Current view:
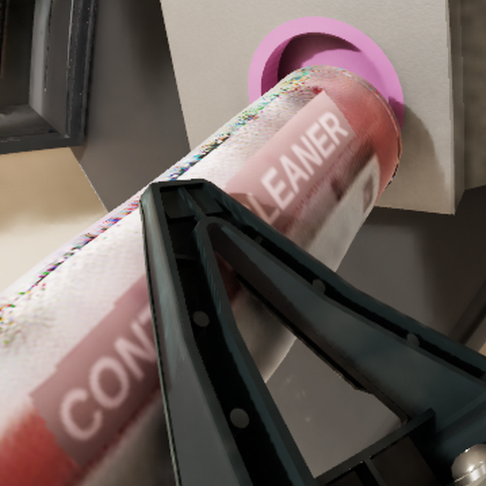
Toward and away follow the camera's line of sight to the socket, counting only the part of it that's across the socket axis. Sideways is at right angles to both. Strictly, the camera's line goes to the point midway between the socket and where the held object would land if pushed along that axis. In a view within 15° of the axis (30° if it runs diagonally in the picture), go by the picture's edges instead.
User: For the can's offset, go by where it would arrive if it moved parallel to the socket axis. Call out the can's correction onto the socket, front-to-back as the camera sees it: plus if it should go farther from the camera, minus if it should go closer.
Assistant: +5 mm
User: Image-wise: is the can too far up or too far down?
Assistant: Too far down
